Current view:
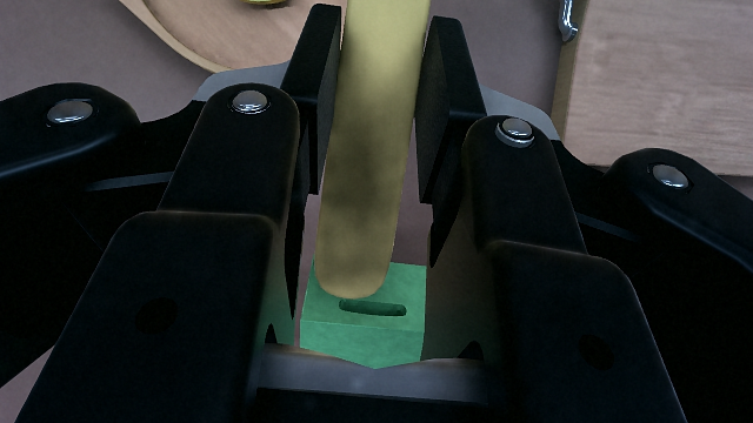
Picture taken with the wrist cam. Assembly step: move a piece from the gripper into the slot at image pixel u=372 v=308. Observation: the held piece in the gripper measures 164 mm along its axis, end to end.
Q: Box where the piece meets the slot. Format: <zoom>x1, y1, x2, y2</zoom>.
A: <zoom>160, 0, 520, 360</zoom>
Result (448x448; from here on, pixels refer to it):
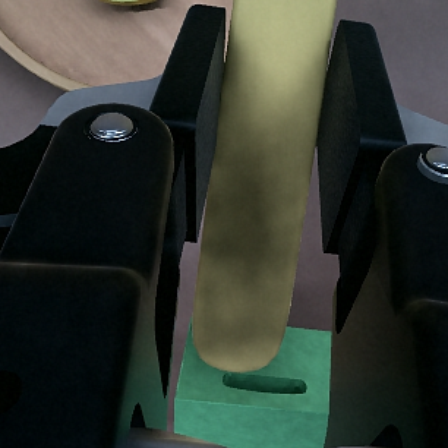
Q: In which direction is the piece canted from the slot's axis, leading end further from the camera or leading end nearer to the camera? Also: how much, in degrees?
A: 6° nearer
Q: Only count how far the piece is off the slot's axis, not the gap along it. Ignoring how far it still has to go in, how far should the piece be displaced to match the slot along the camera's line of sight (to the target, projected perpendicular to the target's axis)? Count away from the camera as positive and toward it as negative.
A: +3.5 mm
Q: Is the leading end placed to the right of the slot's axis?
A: no
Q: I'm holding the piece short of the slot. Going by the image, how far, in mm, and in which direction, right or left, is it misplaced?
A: 10.0 mm, left
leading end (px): [232, 369]
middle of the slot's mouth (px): [265, 384]
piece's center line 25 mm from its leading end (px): [243, 301]
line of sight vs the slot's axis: 35°
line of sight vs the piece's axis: 42°
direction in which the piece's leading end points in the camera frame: [-0.15, 0.81, 0.57]
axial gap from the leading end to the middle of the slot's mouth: 8.9 mm
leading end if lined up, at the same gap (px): [269, 366]
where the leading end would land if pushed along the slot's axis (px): [230, 387]
